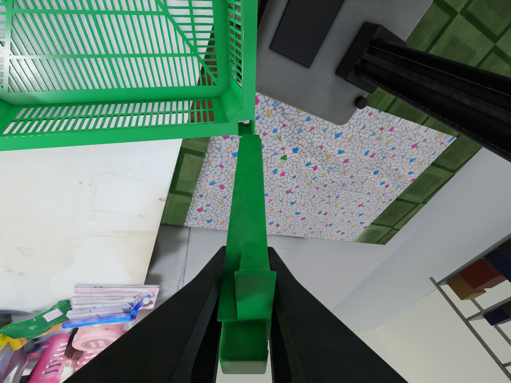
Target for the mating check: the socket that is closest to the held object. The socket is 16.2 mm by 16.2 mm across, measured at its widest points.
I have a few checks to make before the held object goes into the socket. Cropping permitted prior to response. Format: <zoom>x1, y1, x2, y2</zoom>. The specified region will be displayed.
<zoom>210, 100, 310, 200</zoom>
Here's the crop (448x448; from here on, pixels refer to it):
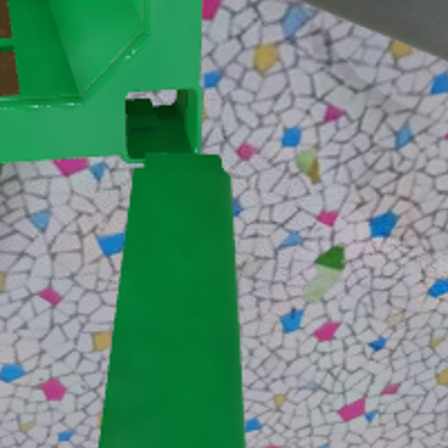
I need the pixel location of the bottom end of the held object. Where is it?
[183, 188]
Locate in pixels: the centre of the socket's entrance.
[161, 124]
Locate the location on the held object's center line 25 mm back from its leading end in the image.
[181, 246]
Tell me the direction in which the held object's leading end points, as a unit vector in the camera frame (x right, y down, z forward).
[0.00, -0.61, 0.80]
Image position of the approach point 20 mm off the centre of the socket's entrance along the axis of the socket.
[176, 167]
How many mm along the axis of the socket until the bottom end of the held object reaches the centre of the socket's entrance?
27.4 mm
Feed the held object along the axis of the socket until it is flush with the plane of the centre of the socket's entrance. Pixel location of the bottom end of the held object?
[162, 127]
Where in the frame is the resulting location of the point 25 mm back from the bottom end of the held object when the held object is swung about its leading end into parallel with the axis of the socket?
[207, 255]
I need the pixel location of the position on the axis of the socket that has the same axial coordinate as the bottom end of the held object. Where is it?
[182, 185]
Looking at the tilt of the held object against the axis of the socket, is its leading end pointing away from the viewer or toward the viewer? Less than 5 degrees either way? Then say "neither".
away
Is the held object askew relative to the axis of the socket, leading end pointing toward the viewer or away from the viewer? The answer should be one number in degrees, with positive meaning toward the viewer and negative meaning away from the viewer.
-8
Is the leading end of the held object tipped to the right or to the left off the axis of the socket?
right
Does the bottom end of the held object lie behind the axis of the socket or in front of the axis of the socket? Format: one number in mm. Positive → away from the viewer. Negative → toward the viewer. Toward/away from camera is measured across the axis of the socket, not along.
+0.8
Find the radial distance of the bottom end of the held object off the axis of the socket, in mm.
0.8
